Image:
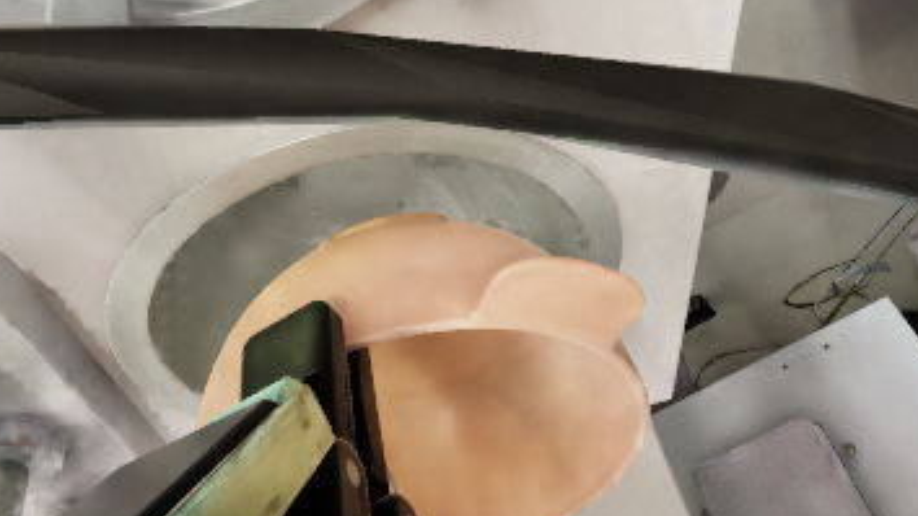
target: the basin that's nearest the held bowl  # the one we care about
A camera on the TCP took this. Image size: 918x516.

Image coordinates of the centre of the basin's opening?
(382, 308)
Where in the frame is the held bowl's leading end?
(404, 296)
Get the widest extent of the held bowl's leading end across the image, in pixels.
238
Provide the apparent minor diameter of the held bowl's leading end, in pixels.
154
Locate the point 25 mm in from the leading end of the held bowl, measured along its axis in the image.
(415, 365)
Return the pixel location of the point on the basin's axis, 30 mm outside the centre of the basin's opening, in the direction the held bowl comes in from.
(396, 393)
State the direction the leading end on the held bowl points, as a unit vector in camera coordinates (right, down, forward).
[-0.18, -0.60, 0.78]
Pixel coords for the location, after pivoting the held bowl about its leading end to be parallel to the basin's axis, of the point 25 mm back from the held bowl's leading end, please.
(417, 368)
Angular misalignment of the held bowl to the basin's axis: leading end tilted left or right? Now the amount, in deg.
1 degree right
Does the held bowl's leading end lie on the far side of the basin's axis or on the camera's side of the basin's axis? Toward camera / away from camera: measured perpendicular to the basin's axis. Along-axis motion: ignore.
camera's side
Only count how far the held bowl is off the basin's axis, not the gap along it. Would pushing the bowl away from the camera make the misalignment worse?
No
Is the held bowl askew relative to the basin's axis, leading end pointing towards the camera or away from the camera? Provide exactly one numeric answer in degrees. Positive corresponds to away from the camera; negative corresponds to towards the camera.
4
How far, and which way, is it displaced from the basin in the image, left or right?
7.5 mm right
